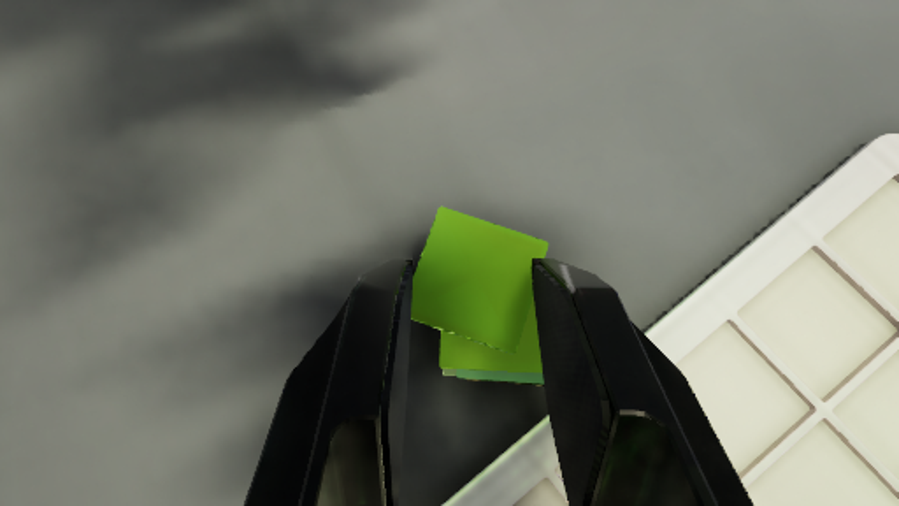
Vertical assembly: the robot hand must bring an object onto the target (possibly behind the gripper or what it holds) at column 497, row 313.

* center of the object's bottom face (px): (475, 280)
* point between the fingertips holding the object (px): (474, 271)
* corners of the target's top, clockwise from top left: (443, 257), (554, 259), (555, 374), (438, 369)
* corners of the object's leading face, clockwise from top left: (439, 209), (546, 245), (513, 355), (400, 316)
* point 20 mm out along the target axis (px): (498, 301)
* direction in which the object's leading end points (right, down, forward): [-0.03, 0.23, 0.97]
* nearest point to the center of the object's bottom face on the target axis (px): (497, 310)
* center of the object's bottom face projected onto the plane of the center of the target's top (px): (476, 284)

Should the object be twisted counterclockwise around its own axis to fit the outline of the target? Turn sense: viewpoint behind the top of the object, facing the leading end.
yes

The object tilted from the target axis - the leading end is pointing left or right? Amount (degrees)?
Unclear from this view: somewhere between 28 deg left and 3 deg right. A closer look or another angle would help.

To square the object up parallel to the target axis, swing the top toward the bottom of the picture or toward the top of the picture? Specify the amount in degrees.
Can't tell exactly from this view: somewhere between 18 deg up and 13 deg down. A closer look or another angle would help.

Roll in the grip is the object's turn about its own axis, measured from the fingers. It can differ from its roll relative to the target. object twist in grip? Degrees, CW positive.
+17°

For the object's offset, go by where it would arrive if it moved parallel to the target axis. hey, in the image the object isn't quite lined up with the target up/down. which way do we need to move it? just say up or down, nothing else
down
